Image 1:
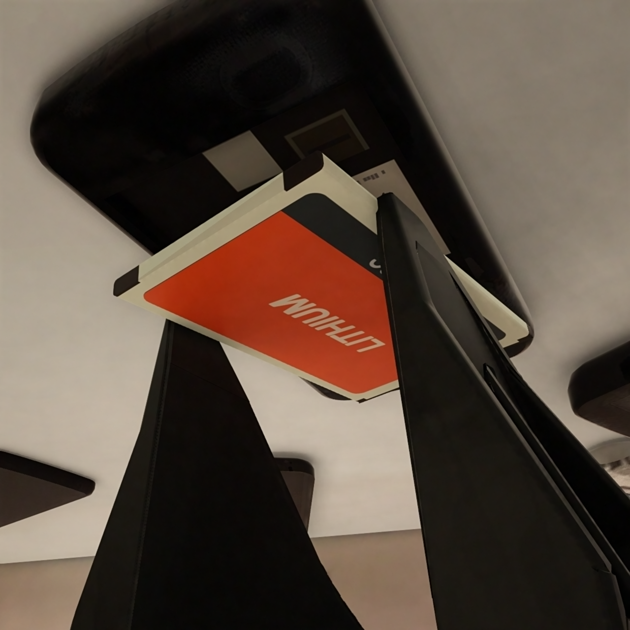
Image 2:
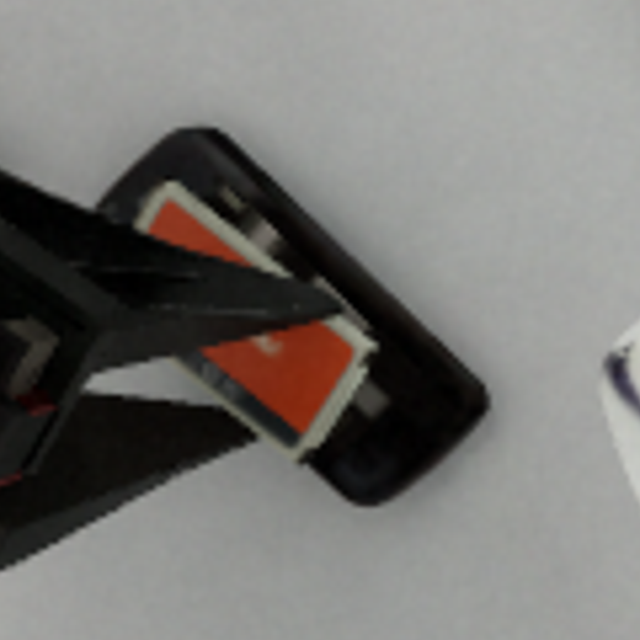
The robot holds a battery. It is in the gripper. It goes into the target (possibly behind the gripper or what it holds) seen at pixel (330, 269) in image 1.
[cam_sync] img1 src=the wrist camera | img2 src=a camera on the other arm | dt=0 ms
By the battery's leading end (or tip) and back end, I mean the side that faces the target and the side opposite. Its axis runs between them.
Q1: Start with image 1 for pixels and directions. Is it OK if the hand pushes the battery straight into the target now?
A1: Not yet. Swing the battery's back end 3° to the left and 4° nearer to the camera, pivoting on its leading end. Roll it 10° clockwise, as seen from its back end. Shift the battery 3 mm to the left and 5 mm nearer to the camera. Then guide it straight in.
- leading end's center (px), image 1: x=344, y=305
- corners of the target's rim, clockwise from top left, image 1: x=100, y=198, x=358, y=74, x=503, y=323, x=314, y=379
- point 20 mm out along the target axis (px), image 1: x=334, y=342
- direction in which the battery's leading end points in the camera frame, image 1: [-0.08, -0.86, 0.50]
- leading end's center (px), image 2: x=240, y=322
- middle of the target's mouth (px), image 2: x=274, y=328
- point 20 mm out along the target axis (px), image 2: x=216, y=344
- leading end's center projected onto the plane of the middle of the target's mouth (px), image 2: x=260, y=317
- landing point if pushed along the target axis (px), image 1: x=342, y=281

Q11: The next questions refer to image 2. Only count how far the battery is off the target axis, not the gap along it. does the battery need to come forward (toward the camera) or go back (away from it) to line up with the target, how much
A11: forward, 3 mm

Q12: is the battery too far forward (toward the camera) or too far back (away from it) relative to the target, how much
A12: too far back, 3 mm
